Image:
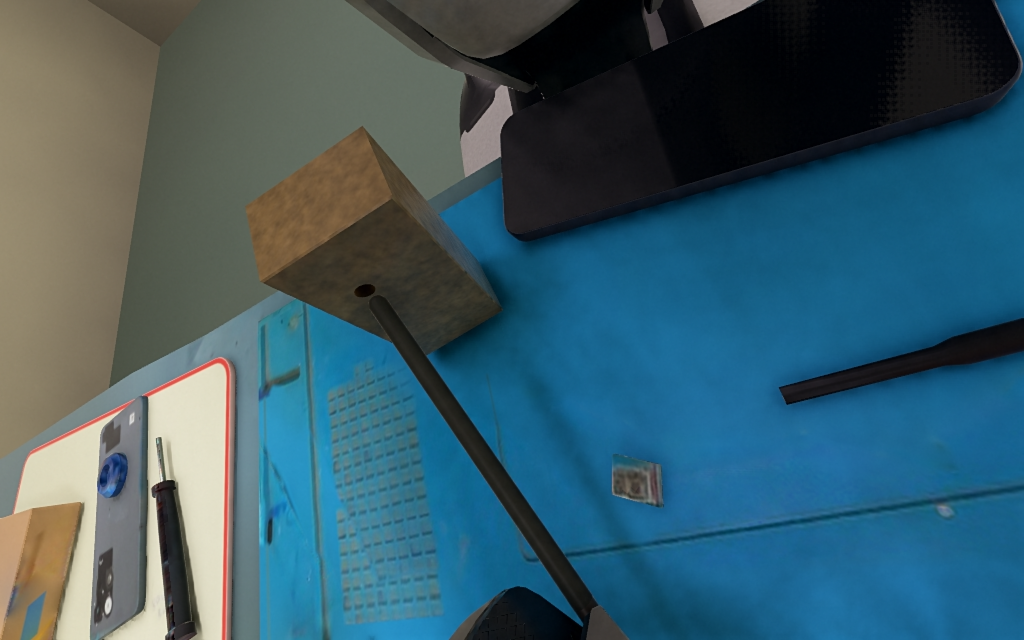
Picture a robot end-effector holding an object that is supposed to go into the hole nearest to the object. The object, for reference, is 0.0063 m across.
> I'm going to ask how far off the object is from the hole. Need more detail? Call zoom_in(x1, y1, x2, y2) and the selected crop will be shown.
zoom_in(300, 220, 470, 390)
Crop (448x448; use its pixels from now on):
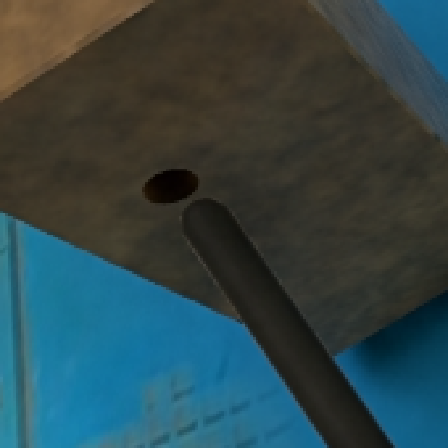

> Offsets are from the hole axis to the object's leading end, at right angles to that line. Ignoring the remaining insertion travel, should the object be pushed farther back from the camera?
Yes.

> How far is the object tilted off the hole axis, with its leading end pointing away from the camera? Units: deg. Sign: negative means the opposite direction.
-9

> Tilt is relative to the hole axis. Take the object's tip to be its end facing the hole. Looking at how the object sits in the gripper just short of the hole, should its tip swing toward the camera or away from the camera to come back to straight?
Its tip should swing 9° away from the camera.

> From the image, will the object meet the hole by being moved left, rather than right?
Yes

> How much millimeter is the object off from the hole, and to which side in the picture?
2 mm to the right

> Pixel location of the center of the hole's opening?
(171, 186)

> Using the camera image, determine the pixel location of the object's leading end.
(194, 203)

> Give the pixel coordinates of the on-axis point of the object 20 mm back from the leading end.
(282, 331)

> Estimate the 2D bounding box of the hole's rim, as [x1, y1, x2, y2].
[142, 169, 199, 204]

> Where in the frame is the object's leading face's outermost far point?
(196, 212)

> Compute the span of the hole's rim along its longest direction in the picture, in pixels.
58

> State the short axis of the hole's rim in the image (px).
33

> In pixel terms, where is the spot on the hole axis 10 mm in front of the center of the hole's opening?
(191, 247)

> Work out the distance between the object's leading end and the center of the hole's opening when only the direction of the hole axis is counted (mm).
9

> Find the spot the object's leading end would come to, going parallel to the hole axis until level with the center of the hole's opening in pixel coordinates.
(175, 149)

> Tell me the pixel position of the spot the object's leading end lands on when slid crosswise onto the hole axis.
(188, 239)

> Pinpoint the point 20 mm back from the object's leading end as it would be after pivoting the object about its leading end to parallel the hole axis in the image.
(241, 338)
